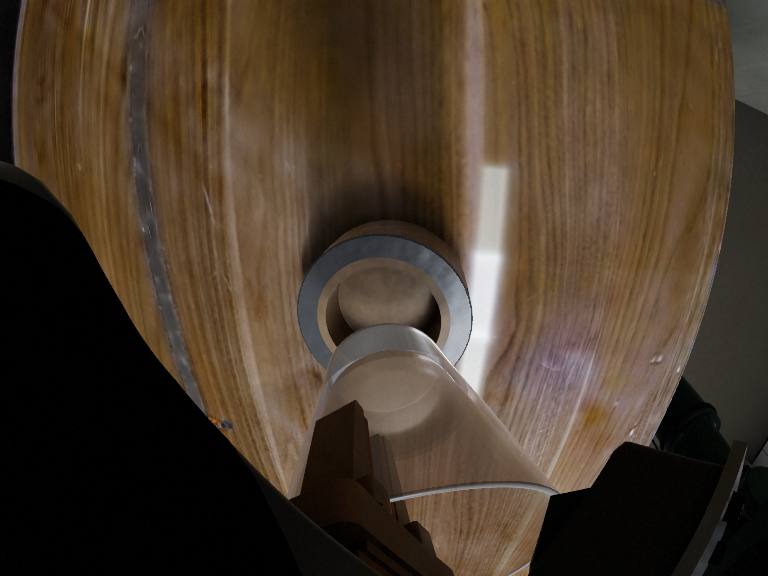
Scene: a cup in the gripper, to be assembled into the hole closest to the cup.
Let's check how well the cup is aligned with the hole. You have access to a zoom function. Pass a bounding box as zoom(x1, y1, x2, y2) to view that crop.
zoom(170, 126, 620, 576)
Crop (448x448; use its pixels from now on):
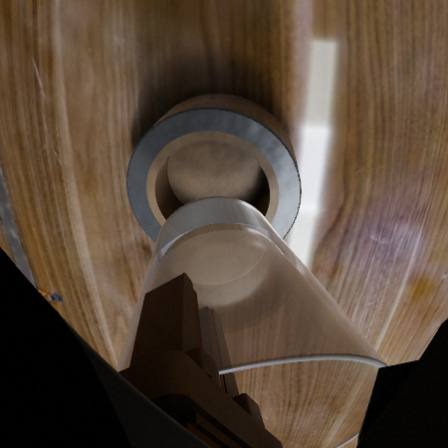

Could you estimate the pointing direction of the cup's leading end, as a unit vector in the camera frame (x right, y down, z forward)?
[-0.11, -0.40, 0.91]

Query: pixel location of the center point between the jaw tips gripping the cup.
(183, 306)

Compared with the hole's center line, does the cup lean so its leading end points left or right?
Left

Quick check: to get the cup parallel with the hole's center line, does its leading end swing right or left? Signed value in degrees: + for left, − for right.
-14

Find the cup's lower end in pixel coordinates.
(214, 244)

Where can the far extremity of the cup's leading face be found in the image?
(203, 285)

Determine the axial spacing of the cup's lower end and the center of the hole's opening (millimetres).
40.0

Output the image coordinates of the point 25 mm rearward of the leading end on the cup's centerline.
(220, 276)

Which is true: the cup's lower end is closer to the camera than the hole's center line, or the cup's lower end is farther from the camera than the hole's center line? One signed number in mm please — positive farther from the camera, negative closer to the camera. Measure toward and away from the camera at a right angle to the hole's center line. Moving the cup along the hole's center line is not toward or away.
6.1

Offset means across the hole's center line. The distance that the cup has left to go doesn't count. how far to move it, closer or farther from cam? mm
closer, 6.1 mm

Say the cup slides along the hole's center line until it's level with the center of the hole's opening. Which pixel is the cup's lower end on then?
(222, 207)
